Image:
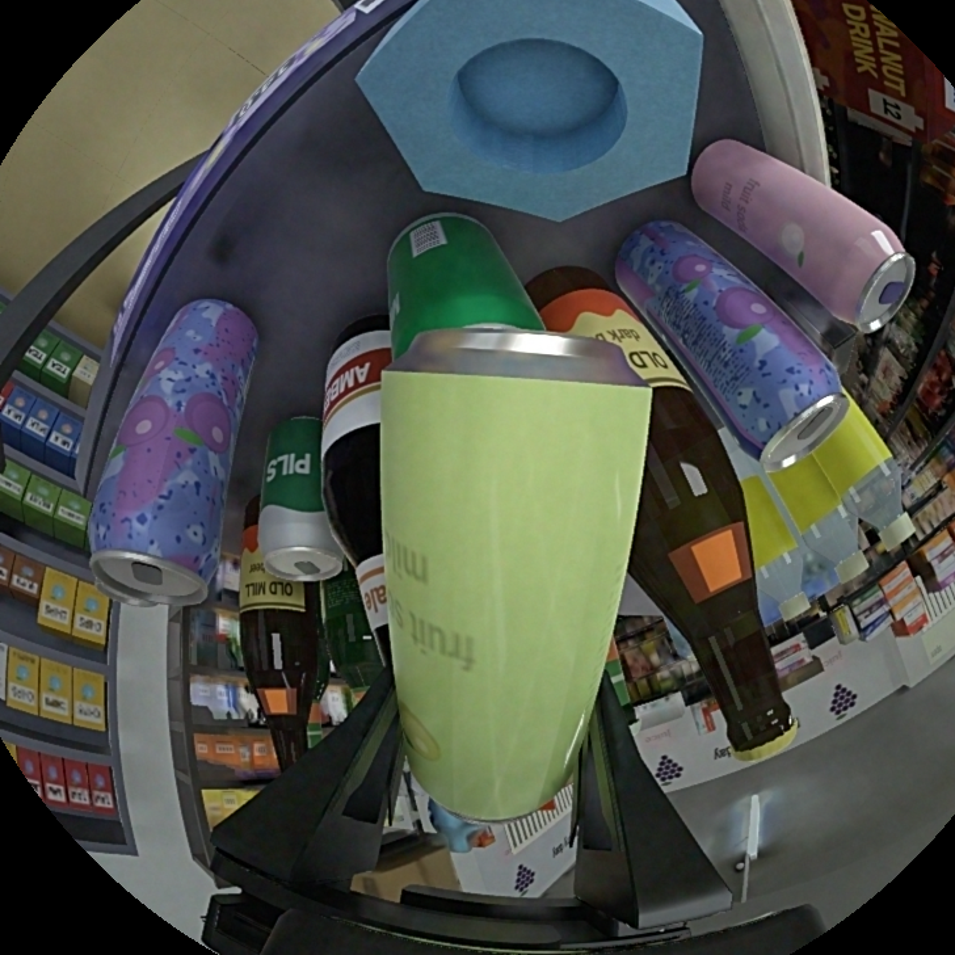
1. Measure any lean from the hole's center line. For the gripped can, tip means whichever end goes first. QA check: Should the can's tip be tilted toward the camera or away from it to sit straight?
The tip should be tilted 20° away from the camera.
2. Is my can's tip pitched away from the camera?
No.
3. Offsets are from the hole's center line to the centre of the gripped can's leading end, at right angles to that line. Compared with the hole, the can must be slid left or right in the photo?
Right
